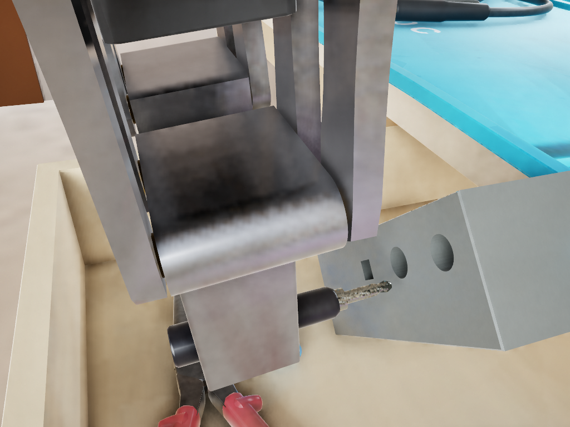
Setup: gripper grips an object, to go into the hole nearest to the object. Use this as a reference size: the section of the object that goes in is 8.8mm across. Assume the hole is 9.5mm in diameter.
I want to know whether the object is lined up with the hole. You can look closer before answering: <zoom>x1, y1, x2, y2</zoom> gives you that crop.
<zoom>310, 200, 490, 380</zoom>
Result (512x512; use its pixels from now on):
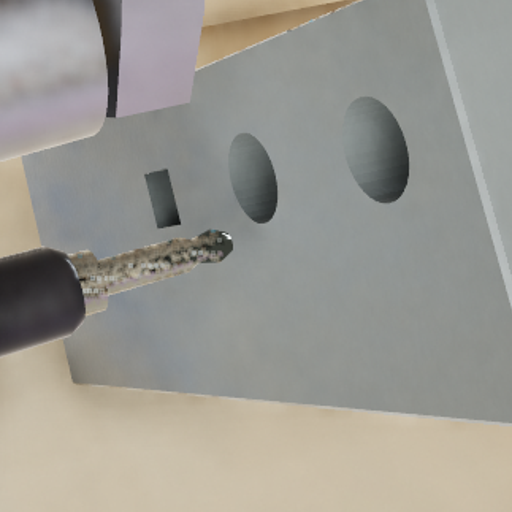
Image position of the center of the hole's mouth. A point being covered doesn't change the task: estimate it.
(252, 178)
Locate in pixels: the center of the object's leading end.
(229, 241)
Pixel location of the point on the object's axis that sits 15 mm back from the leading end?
(90, 281)
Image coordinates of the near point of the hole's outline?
(274, 172)
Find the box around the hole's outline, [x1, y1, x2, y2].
[228, 133, 277, 223]
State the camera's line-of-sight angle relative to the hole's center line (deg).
61.7
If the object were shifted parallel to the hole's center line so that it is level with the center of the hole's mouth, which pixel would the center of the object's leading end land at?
(280, 229)
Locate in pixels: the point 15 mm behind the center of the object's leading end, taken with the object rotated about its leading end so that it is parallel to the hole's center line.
(91, 273)
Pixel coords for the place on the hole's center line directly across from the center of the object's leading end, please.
(202, 189)
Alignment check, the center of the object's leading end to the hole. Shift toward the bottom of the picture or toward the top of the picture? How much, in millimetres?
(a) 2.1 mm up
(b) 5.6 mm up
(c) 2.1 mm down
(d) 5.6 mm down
b
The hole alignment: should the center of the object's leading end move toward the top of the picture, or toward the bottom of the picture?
Up
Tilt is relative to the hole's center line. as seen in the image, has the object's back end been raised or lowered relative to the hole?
it's been lowered.
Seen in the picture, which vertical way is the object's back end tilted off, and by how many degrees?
Down, 2.6°
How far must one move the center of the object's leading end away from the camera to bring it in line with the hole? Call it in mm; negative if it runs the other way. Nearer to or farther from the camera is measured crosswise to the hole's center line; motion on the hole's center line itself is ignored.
3.0
